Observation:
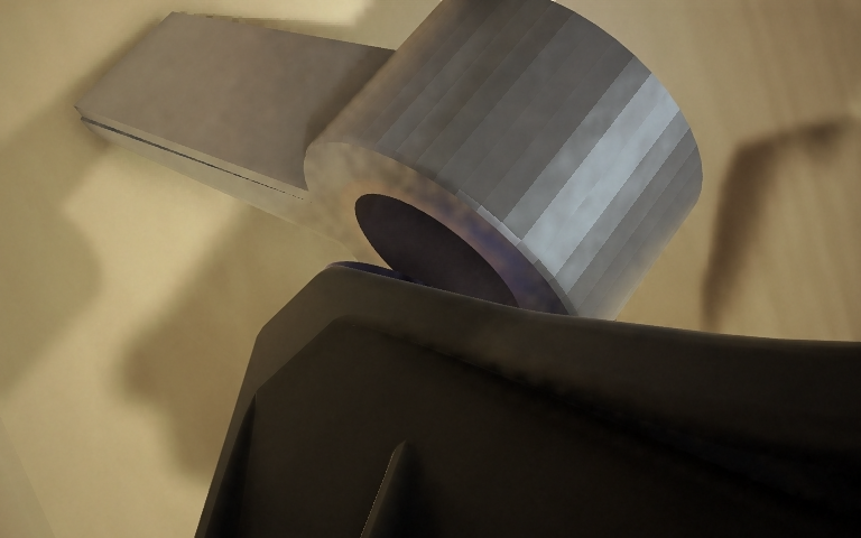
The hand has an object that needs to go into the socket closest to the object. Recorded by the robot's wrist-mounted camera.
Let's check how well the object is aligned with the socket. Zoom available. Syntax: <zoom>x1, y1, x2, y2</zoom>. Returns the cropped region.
<zoom>290, 130, 580, 420</zoom>
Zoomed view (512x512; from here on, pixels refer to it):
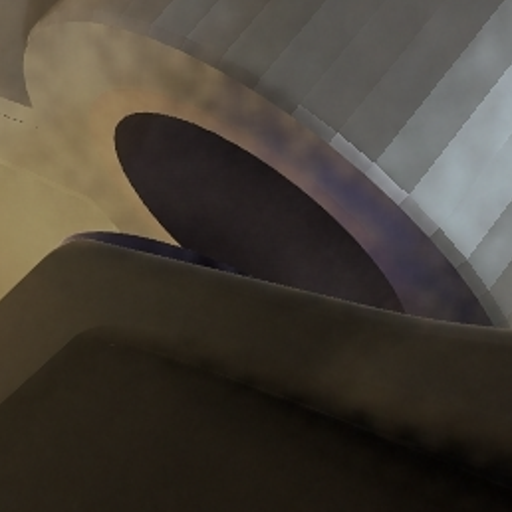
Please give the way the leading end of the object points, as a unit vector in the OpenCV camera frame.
[0.37, -0.86, 0.35]
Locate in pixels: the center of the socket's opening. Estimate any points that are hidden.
[258, 241]
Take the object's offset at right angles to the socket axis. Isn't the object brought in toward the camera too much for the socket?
No
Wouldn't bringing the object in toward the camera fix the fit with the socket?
Yes
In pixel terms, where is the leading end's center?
[202, 310]
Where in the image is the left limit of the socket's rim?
[115, 127]
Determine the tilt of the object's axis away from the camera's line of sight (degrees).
72.1°
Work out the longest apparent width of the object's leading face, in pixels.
317 px
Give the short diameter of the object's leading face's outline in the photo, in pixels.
98 px
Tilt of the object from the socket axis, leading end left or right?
left
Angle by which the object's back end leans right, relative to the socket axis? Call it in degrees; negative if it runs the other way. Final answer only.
15.0
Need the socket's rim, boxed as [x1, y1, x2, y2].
[114, 112, 409, 361]
